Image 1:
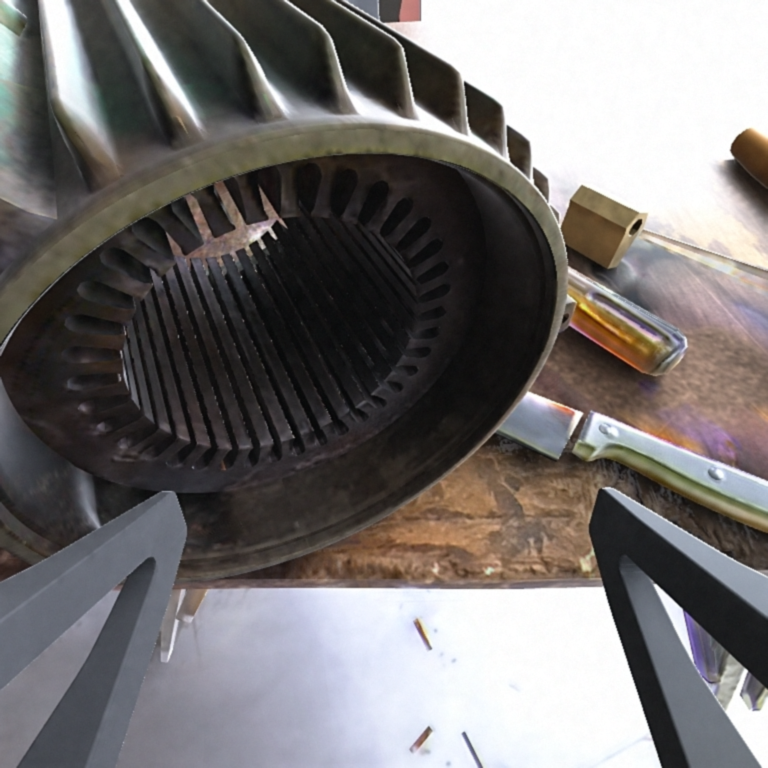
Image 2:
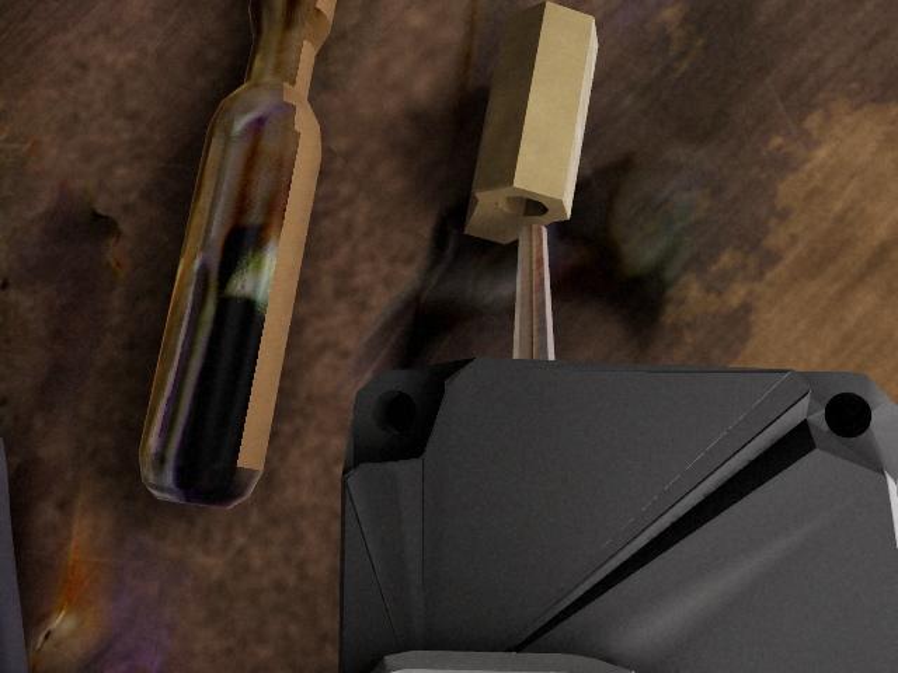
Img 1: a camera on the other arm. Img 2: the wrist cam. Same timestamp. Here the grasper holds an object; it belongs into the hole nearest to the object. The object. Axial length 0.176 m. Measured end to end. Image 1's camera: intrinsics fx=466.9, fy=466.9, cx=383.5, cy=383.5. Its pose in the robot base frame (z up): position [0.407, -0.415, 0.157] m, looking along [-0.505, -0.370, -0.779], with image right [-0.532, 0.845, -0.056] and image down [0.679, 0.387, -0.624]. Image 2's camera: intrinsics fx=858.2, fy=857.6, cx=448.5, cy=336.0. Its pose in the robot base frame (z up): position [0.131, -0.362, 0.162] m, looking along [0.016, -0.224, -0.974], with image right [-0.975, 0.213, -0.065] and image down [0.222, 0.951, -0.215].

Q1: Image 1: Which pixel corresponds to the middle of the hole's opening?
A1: x=635, y=227
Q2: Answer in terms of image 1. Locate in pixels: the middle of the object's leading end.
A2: x=641, y=233
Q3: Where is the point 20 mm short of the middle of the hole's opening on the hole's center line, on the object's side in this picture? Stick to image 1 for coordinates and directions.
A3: x=664, y=242
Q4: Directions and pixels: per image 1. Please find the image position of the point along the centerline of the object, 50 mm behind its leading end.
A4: x=725, y=266
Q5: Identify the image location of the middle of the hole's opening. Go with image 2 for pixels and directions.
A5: x=522, y=206
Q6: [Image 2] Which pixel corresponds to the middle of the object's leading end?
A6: x=532, y=228
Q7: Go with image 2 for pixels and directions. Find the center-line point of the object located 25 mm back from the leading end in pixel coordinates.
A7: x=533, y=338
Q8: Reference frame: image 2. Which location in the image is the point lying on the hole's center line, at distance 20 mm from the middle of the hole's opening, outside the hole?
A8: x=506, y=293
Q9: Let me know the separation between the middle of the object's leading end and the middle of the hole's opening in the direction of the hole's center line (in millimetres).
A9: 3.4 mm
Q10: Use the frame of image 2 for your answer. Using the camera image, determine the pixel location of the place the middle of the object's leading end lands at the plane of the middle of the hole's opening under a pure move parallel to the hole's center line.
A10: x=535, y=214
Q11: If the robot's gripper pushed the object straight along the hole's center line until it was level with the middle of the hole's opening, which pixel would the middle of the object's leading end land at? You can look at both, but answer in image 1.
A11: x=636, y=230
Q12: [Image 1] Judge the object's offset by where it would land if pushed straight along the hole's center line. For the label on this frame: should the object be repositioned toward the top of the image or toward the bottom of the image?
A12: Top
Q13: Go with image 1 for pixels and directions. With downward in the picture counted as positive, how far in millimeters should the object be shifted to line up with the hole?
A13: -1.3 mm
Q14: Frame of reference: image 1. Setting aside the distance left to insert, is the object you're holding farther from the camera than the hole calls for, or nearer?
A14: Farther
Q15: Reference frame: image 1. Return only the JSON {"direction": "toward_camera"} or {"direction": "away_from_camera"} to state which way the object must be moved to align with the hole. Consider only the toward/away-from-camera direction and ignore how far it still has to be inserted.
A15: {"direction": "toward_camera"}
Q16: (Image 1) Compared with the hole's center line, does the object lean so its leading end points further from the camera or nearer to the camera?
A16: Nearer
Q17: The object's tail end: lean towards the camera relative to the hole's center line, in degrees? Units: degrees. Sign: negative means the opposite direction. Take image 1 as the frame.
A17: -8.1
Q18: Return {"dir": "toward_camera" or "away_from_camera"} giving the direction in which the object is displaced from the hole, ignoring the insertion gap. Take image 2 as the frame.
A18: {"dir": "away_from_camera"}
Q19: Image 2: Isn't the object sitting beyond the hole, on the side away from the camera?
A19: Yes
